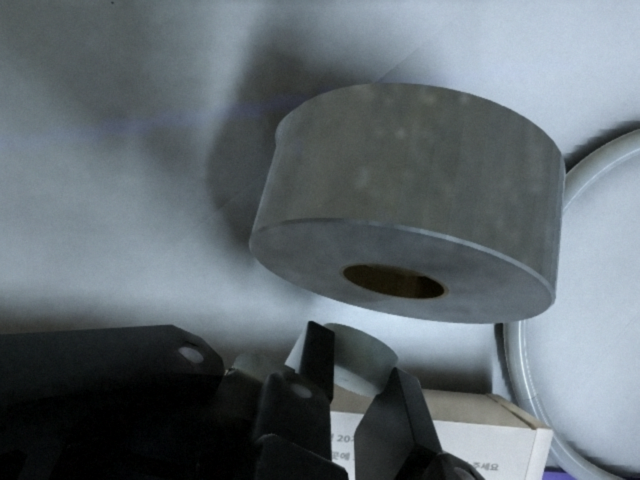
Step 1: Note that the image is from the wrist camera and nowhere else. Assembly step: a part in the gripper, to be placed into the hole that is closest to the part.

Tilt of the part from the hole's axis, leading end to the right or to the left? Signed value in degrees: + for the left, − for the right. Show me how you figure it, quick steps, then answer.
Leading end at (359, 344)
10 mm back along its center line: (344, 378)
If it were straight, that would be at (351, 382)
The difference has a component of 7.8 px to the left
At about 3.93 px/mm, that's 7.8 / 3.93 = 2.0 mm
Its back end leans asin(2.0 / 10) = 12° that way, so its leading end points to the right
Answer: -12

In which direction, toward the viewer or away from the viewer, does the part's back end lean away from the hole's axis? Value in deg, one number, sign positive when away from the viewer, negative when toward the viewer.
-9

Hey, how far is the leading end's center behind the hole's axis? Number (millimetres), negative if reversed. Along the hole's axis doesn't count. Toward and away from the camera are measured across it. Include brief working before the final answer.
Leading end at (359, 344), hole at (392, 282)
Gap along the axis ≈ 13.8 mm
Pushed straight in, it lands at (369, 294)
Its miss has a component of 15.6 px away from the viewer
Scale that way ≈ 1.0 px/mm
Offset = 15.6 / 1.0 = 15.6 mm
Answer: 15.6
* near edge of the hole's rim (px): (396, 268)
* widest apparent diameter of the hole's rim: 103 px
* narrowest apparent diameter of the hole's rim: 28 px
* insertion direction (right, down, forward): [0.22, -0.92, 0.32]
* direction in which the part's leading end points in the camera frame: [0.42, -0.80, 0.43]
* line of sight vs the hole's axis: 74 degrees
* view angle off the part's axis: 73 degrees
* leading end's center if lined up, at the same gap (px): (382, 338)
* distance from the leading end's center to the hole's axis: 16.4 mm
